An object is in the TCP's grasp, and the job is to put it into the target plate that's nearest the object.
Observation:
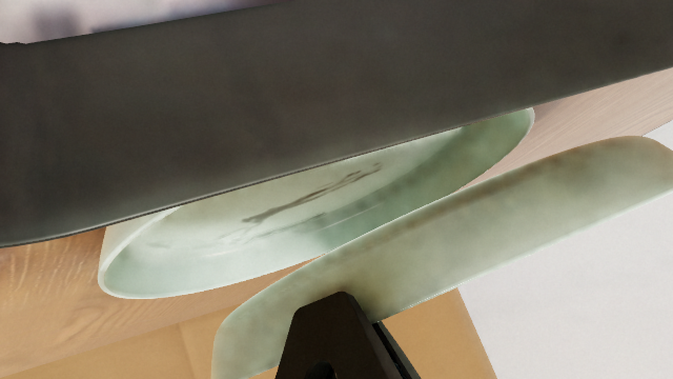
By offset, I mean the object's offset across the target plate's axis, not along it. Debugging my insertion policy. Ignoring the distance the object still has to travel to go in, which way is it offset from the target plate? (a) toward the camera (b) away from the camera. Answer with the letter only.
a
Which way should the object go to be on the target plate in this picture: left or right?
left
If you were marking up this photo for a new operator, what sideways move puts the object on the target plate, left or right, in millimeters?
Left, 31.9 mm
